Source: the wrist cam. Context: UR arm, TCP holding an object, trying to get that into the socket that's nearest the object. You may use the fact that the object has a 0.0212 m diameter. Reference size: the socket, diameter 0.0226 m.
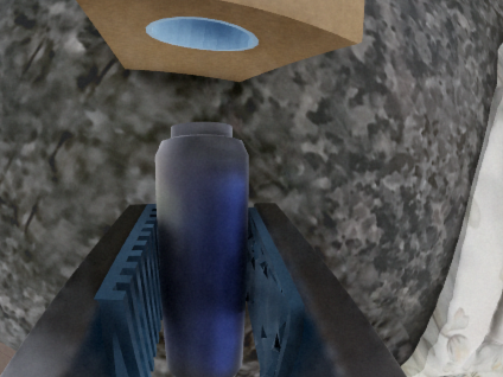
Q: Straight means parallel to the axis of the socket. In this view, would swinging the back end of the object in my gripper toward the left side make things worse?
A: No
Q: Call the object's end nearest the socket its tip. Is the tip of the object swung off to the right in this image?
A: No.
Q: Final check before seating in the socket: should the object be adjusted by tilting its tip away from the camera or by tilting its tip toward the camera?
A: It should be adjusted by tilting its tip 10° toward the camera.
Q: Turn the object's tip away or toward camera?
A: toward
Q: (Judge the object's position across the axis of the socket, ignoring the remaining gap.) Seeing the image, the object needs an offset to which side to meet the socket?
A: The left
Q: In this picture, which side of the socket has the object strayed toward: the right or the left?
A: It has strayed toward the right.
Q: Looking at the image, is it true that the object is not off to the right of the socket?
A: No
